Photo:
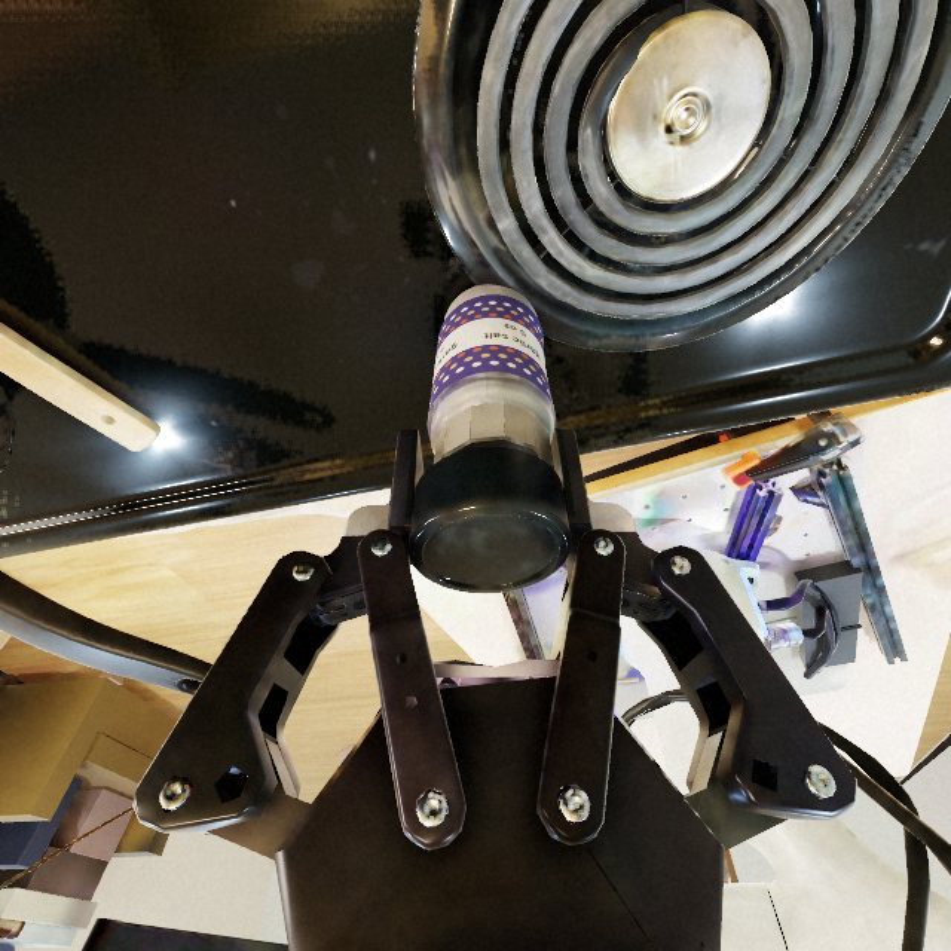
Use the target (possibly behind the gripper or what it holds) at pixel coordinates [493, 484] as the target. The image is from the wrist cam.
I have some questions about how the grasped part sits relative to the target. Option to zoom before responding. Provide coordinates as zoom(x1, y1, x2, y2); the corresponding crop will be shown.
zoom(390, 390, 610, 610)
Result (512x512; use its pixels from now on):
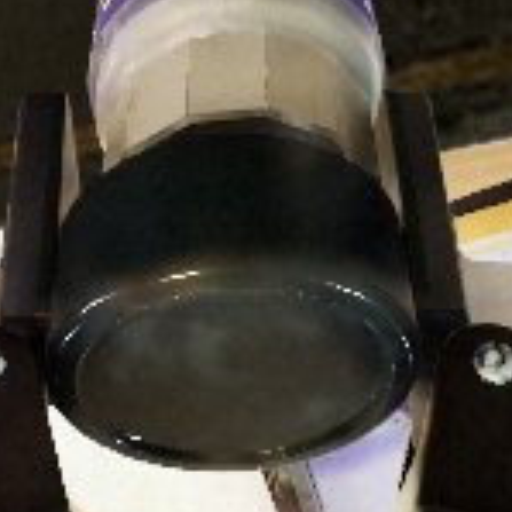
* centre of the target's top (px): (241, 219)
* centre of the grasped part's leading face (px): (231, 248)
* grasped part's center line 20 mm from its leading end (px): (235, 377)
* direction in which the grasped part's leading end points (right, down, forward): [-0.01, -0.74, 0.67]
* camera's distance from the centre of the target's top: 15.6 cm
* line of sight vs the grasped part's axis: 50°
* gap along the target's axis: 7.9 mm
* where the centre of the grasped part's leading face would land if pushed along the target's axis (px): (231, 207)
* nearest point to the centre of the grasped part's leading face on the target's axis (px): (242, 260)
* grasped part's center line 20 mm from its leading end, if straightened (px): (232, 369)
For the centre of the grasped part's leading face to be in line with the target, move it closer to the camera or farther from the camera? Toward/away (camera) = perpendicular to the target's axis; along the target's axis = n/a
farther
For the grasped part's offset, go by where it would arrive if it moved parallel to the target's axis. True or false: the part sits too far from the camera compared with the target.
False
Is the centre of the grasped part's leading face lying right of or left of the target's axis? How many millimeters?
left, 1.5 mm
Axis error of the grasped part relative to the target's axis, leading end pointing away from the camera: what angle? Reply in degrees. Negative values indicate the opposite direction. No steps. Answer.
-5
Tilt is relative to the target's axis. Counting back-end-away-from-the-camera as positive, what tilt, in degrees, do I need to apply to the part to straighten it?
-5 degrees
